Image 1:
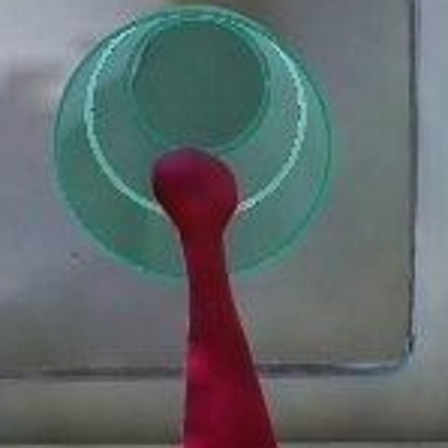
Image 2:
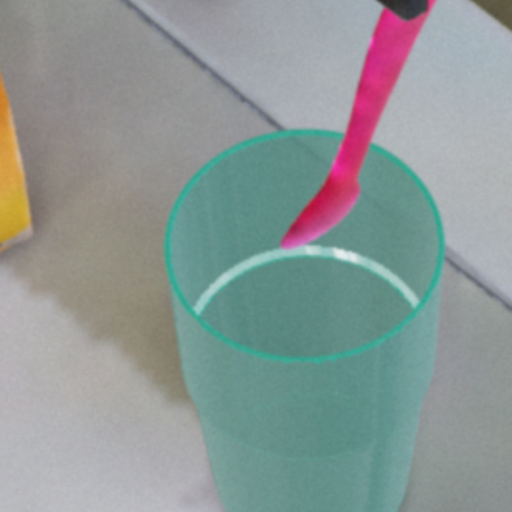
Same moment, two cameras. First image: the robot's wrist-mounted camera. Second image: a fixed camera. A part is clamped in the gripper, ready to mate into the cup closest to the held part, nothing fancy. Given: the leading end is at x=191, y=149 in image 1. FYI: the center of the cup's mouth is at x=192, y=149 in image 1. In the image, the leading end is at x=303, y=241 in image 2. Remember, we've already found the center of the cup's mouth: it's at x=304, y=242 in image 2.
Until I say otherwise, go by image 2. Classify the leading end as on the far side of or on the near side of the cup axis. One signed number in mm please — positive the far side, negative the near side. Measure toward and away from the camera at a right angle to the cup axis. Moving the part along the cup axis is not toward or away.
0.0
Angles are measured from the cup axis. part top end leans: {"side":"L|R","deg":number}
{"side":"R","deg":13}
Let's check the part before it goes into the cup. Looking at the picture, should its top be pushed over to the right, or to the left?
Left
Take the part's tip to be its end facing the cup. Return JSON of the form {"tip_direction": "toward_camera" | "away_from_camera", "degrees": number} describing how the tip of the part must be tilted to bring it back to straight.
{"tip_direction": "toward_camera", "degrees": 7}
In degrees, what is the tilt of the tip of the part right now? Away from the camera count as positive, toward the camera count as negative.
+7°
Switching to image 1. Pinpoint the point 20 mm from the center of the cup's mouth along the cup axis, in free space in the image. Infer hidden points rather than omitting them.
x=190, y=163
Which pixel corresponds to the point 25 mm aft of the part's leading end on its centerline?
x=196, y=188
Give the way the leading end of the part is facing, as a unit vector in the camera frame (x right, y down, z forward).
[0.05, -0.67, 0.74]
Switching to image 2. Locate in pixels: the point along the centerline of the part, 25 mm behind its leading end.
x=320, y=204
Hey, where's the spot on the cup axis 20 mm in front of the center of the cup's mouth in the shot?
x=303, y=205
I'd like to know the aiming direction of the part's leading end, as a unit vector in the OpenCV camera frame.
[-0.17, 0.44, 0.88]
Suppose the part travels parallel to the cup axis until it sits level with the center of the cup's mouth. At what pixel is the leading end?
x=304, y=242
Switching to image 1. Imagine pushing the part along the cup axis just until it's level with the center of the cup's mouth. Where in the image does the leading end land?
x=191, y=149
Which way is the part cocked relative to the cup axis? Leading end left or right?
left
